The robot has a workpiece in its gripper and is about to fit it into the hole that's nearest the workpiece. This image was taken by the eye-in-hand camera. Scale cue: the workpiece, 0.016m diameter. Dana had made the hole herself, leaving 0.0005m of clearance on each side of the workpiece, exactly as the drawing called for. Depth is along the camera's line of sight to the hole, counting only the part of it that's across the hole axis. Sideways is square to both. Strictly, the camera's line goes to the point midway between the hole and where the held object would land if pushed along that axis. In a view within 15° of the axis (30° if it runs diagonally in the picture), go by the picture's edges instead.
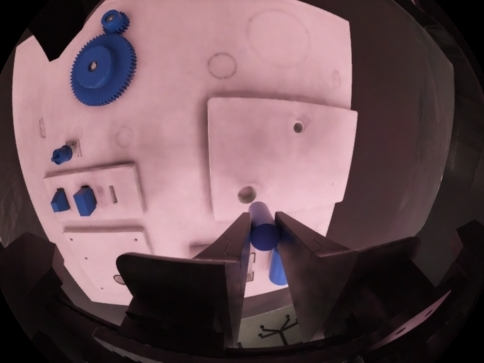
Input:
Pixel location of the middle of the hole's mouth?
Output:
[247, 195]

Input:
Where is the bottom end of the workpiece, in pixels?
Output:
[258, 211]

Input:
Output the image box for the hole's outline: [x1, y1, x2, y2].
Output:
[237, 186, 256, 203]

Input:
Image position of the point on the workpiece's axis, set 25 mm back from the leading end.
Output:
[261, 222]

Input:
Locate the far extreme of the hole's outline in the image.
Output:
[251, 202]

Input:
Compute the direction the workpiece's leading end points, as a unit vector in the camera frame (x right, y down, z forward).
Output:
[0.01, -0.12, 0.99]

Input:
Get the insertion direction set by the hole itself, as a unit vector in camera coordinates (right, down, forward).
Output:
[-0.24, -0.38, 0.90]

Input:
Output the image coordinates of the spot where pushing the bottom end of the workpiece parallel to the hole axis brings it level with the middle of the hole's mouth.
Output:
[249, 197]

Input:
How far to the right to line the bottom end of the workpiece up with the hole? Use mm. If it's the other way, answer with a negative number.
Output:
-1.0

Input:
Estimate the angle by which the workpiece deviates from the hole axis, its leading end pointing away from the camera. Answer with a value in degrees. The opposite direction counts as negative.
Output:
20.9

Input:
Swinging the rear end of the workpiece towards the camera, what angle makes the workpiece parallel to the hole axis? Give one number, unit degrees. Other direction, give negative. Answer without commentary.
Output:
-20.9

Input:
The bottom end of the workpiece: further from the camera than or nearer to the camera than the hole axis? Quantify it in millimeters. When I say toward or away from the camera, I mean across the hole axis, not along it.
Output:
3.1 mm further

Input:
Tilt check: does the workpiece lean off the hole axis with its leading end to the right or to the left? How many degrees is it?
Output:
4.7° right
